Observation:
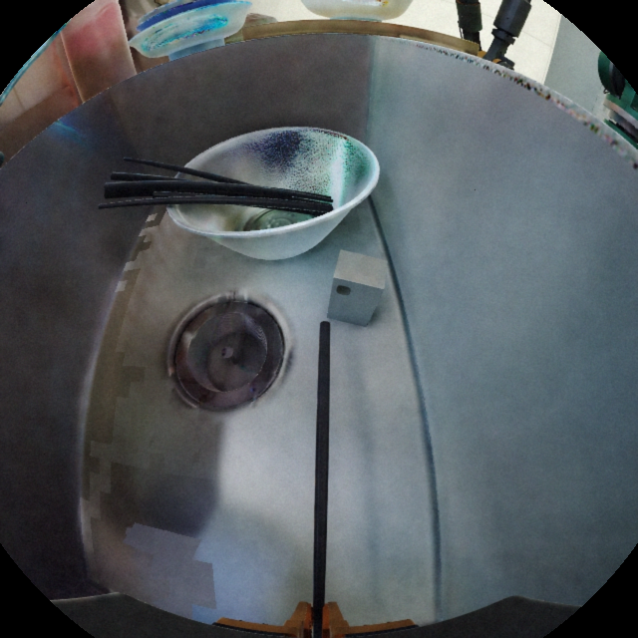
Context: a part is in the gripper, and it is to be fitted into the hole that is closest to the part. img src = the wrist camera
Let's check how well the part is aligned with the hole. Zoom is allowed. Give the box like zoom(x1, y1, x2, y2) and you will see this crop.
zoom(290, 250, 390, 350)
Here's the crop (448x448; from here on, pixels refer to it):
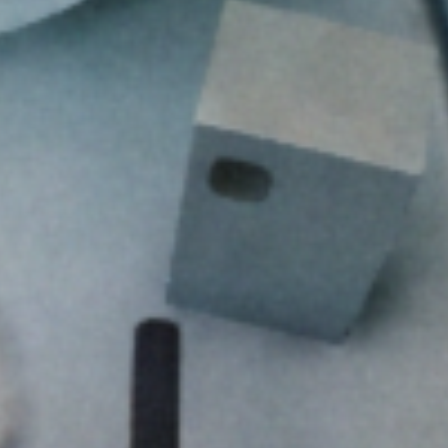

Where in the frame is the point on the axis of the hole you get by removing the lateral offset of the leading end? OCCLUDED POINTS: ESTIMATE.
(206, 327)

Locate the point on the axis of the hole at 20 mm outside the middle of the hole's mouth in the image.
(215, 286)

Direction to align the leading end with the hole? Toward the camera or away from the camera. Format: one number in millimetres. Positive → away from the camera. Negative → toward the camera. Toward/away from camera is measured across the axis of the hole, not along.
-4.8

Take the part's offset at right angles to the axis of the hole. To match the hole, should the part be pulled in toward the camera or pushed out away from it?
Pulled in

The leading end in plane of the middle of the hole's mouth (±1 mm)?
no

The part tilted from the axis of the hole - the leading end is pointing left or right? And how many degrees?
left, 11°

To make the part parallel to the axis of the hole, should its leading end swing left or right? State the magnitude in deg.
right, 11°

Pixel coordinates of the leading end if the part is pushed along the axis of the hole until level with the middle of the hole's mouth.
(193, 186)

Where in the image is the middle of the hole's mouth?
(240, 181)

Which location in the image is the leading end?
(156, 330)

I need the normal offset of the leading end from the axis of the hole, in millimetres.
8.6 mm
